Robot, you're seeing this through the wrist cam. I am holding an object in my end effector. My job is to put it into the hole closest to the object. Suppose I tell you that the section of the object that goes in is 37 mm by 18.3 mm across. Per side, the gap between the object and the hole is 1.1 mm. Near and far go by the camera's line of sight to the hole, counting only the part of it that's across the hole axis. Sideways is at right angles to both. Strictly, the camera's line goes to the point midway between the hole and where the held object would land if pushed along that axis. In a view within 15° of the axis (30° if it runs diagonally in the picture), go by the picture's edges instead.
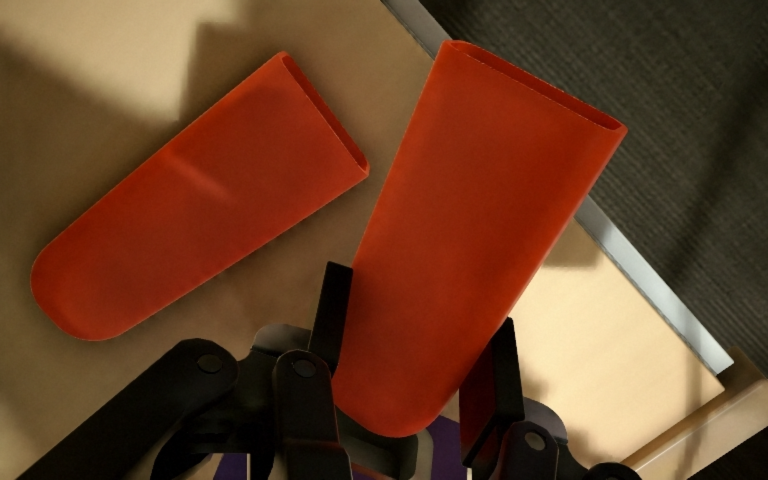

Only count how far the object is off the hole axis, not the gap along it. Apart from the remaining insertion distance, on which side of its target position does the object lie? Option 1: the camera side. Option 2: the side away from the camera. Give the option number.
2

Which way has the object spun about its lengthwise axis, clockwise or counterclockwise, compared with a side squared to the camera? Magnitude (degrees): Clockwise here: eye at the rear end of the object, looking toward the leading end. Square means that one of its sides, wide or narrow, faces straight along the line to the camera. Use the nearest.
Clockwise, 12 degrees

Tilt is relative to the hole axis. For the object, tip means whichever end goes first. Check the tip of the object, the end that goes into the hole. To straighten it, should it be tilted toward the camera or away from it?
Away from it

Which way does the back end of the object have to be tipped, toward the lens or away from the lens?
Toward the lens

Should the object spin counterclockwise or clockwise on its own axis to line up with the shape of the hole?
Counterclockwise

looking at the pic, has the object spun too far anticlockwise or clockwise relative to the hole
clockwise

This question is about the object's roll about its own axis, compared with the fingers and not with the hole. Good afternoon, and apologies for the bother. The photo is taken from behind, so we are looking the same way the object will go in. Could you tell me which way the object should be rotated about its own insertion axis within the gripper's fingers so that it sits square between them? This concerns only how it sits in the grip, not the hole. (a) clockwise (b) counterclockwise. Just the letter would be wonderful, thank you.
b

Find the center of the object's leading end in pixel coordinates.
[365, 410]

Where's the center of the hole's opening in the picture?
[353, 431]

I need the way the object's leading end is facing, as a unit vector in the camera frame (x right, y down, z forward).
[-0.39, 0.82, 0.42]

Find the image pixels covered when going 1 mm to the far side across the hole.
2.7

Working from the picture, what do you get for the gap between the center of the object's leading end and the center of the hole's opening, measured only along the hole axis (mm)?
1.4 mm

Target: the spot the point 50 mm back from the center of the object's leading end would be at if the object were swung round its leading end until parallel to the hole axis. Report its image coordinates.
[439, 284]

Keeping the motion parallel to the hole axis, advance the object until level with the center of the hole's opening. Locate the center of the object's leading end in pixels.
[363, 413]
